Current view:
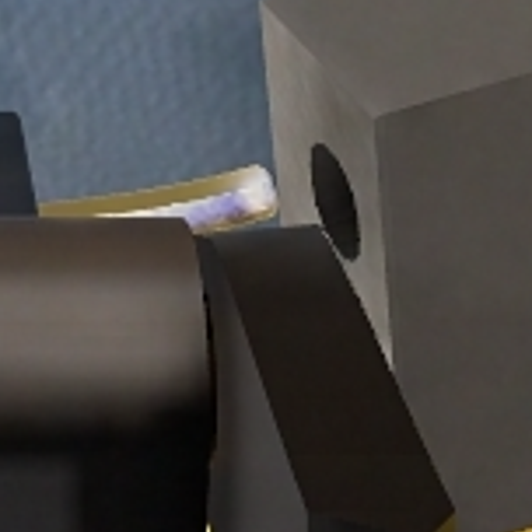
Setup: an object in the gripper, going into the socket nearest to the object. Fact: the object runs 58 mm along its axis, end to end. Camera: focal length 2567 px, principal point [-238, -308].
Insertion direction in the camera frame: [0.96, -0.23, 0.17]
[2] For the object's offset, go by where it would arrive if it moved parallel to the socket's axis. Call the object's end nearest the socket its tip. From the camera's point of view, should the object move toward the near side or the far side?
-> Toward the far side.
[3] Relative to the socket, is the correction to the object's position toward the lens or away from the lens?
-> Away from the lens
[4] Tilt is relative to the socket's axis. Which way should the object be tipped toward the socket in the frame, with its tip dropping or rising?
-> rising
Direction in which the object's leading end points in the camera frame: [0.99, -0.10, 0.13]
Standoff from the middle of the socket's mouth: 4.4 mm
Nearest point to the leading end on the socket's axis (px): [272, 219]
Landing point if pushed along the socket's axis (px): [336, 172]
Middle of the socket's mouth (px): [334, 202]
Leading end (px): [273, 190]
